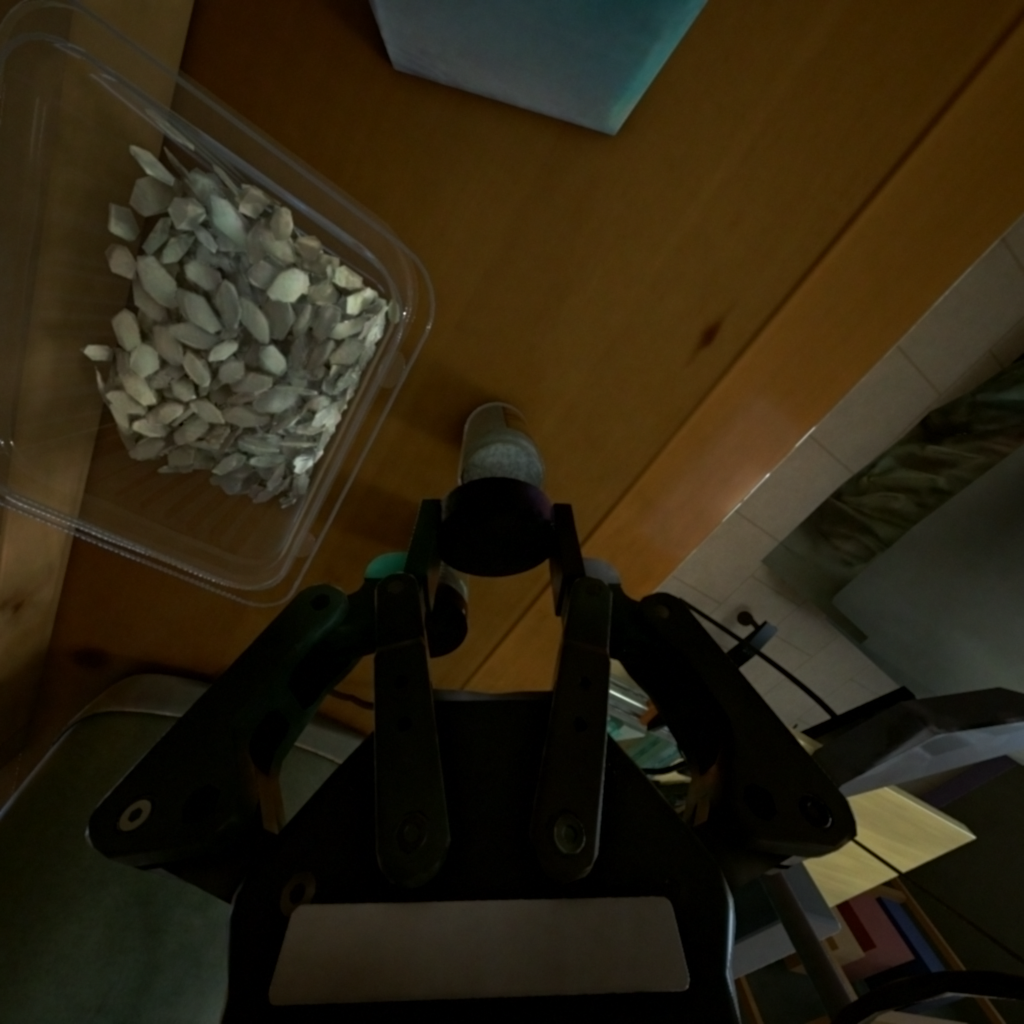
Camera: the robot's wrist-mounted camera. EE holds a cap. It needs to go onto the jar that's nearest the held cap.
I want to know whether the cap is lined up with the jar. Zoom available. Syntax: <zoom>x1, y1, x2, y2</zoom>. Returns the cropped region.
<zoom>330, 380, 570, 620</zoom>
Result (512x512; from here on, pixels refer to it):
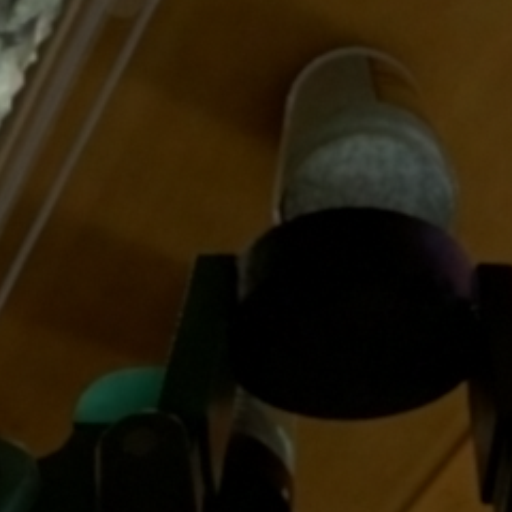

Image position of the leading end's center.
(352, 295)

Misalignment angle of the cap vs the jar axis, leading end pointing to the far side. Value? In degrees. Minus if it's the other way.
-23

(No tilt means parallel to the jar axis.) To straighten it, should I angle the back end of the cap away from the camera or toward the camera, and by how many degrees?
Toward the camera, 23 degrees

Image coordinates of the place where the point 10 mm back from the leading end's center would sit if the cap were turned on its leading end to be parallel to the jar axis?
(354, 322)

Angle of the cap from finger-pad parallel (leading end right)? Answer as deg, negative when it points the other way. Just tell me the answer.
-3

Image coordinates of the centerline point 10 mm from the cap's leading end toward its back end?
(354, 339)

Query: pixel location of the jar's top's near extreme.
(360, 133)

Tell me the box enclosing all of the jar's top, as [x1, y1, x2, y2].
[284, 135, 448, 288]

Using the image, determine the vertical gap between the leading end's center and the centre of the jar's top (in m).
0.0371 m

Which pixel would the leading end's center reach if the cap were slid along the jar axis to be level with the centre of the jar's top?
(347, 216)

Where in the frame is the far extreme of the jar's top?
(373, 290)

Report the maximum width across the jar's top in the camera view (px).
167 px

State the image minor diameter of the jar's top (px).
152 px

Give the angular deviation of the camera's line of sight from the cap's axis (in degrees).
50°

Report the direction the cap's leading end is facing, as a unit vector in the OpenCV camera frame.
[-0.06, -0.76, 0.65]
